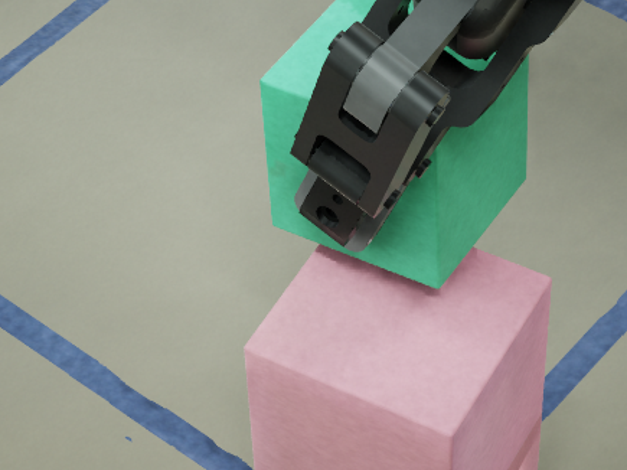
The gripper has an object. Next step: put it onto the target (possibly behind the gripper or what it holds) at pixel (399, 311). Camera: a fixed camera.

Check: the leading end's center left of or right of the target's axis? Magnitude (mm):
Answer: Right, 0.2 mm
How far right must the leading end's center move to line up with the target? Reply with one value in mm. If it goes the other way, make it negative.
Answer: -0.2
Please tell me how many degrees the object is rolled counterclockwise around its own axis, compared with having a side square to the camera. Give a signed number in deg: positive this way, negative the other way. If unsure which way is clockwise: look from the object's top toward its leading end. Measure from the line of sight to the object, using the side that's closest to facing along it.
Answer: -31
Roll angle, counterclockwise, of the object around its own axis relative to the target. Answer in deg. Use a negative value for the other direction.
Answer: -2
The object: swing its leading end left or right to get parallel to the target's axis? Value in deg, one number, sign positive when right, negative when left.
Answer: -1
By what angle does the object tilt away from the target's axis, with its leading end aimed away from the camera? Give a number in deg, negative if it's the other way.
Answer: -5
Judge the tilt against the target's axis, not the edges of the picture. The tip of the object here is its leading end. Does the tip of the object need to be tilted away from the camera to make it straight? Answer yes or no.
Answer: yes
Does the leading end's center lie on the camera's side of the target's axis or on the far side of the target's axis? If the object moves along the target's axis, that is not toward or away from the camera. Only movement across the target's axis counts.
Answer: Far side
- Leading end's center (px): (400, 202)
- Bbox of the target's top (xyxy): [240, 196, 554, 437]
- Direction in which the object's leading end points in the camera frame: [0.06, 0.73, 0.68]
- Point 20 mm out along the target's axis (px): (399, 259)
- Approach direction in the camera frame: [0.04, 0.67, 0.74]
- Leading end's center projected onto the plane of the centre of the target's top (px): (400, 216)
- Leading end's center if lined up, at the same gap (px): (399, 297)
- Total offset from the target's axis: 32.4 mm
